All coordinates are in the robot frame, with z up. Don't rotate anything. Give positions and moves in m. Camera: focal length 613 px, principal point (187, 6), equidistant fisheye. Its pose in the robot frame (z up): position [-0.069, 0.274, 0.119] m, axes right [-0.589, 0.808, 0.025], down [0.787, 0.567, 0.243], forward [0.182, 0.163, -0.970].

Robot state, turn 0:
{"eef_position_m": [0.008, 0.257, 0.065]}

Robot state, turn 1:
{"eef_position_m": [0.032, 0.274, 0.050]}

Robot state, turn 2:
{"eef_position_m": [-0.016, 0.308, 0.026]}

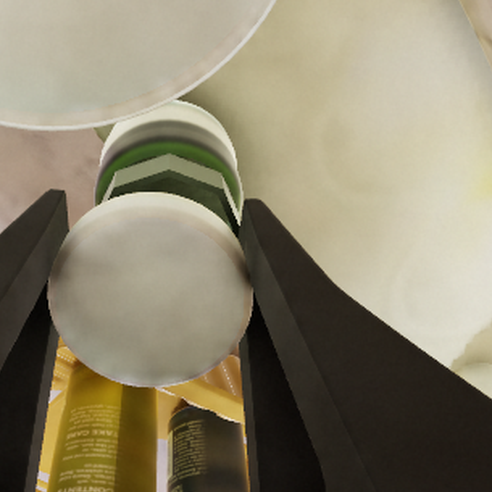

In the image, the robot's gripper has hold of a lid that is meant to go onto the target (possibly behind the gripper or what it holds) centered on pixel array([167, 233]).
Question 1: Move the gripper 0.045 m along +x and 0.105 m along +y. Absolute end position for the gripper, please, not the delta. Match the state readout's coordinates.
[0.029, 0.413, 0.026]
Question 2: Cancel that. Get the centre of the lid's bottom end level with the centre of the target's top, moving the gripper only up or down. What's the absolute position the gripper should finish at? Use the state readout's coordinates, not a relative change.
[-0.016, 0.308, 0.014]
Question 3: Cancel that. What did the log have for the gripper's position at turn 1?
[0.032, 0.274, 0.050]
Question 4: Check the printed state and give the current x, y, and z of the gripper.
[-0.016, 0.308, 0.026]
